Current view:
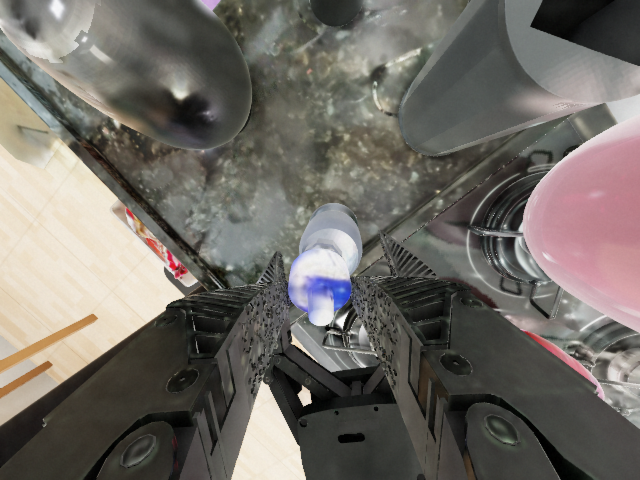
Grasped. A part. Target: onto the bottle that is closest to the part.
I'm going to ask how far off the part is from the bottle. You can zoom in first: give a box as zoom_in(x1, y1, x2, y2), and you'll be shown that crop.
zoom_in(260, 210, 380, 330)
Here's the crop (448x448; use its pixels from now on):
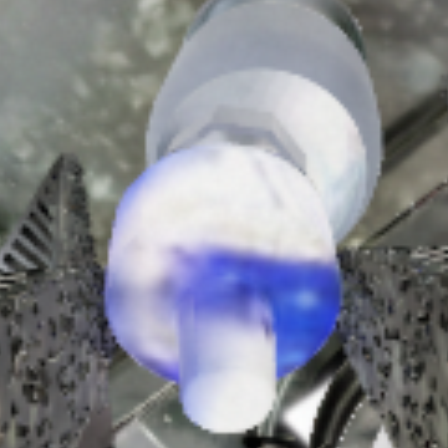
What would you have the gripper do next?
Swing the part's rear end 8.5° to the left and 11.5° nearer to the camera, pivoting on its leading end. Then guide it straight on.
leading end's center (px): [221, 236]
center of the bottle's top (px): [232, 194]
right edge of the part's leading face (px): [325, 250]
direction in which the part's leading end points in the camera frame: [-0.03, -0.43, 0.90]
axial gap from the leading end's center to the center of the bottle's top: 17 mm
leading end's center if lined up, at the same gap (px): [223, 234]
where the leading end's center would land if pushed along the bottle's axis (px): [229, 196]
